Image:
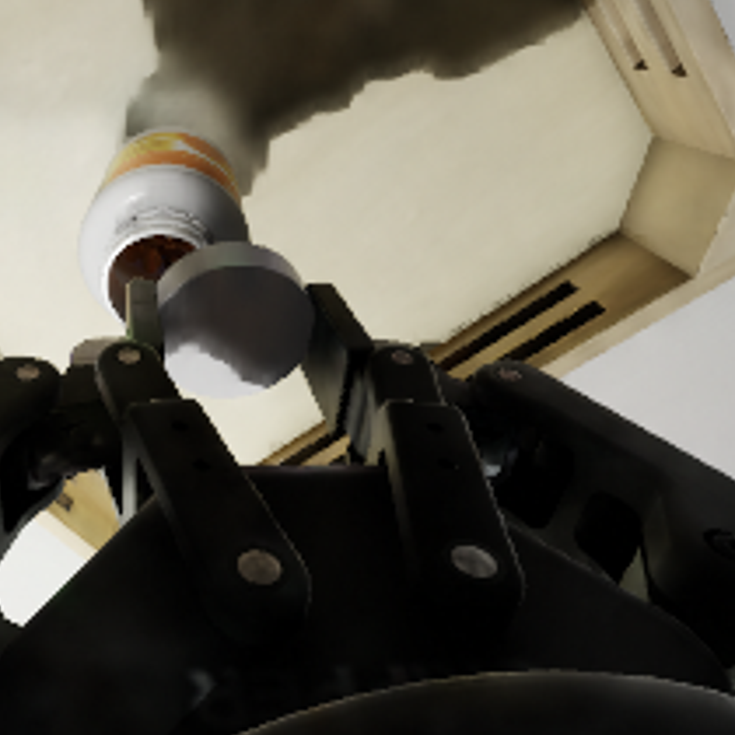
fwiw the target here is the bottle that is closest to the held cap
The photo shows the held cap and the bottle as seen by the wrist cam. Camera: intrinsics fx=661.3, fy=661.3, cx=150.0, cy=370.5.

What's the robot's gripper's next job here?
Swing the held cap's back end 5° left and 9° to the near side, pivoting on its leading end. Move the held cap 18 mm left and 2 mm to the far side. Then push it straight on.

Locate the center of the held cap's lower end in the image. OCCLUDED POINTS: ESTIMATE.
[227, 312]

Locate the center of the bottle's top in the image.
[160, 287]

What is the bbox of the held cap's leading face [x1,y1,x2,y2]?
[148, 241, 306, 373]

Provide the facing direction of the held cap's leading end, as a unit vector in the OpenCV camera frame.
[-0.04, -0.62, 0.78]

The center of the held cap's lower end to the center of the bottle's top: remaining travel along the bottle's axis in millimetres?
Hard to tell from this far: about 13 to 34 mm. A closer look would settle it.

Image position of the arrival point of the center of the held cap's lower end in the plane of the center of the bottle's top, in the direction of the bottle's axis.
[223, 279]
